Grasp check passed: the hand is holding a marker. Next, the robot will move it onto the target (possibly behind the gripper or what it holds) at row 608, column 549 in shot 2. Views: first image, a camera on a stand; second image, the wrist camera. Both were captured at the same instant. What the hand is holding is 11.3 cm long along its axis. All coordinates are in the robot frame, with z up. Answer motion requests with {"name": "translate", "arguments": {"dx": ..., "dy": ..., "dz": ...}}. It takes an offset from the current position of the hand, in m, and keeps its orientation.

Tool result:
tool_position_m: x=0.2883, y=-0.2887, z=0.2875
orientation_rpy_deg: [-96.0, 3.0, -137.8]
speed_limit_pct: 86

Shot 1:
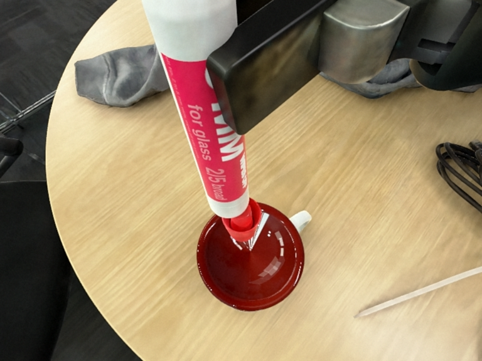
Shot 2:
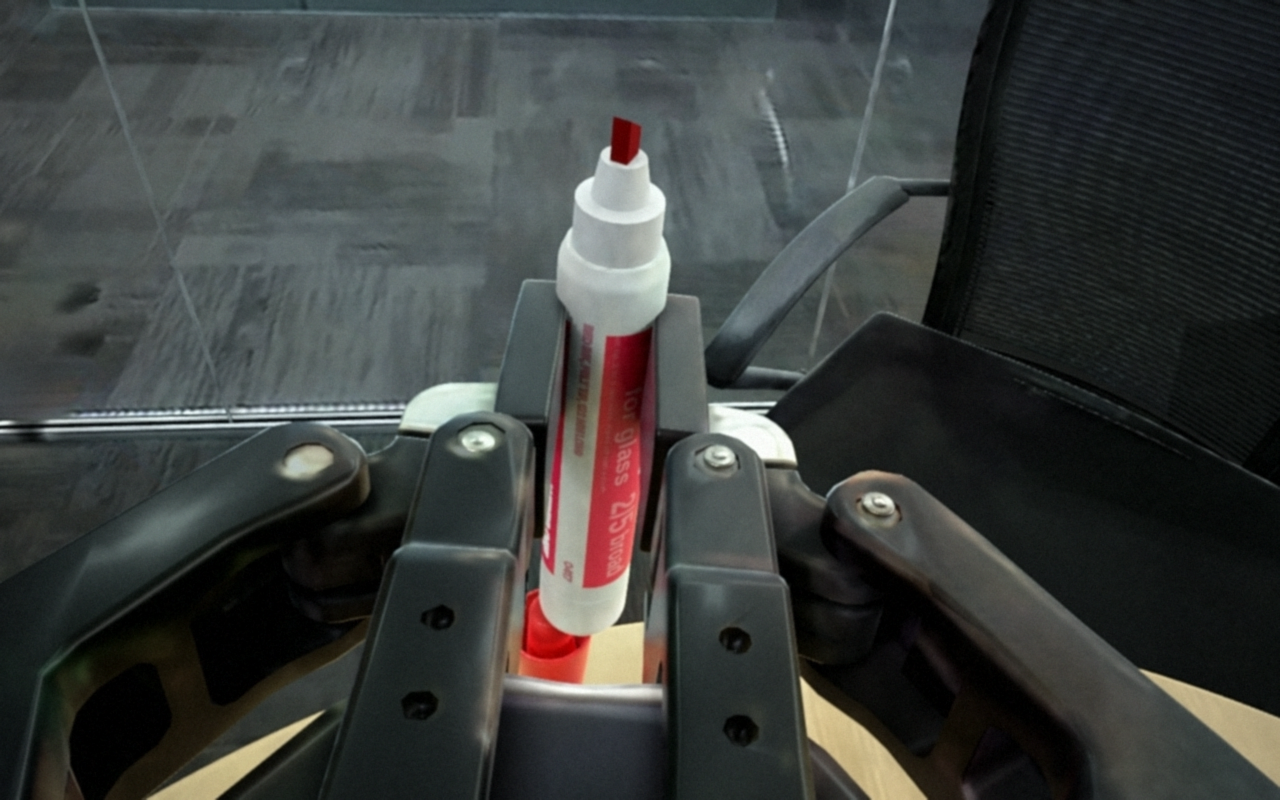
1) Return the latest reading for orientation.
[-96.0, 3.0, -137.8]

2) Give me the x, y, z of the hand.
x=0.2883, y=-0.2887, z=0.2875

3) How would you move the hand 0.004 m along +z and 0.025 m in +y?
{"name": "translate", "arguments": {"dx": 0.0000, "dy": 0.0250, "dz": 0.0040}}
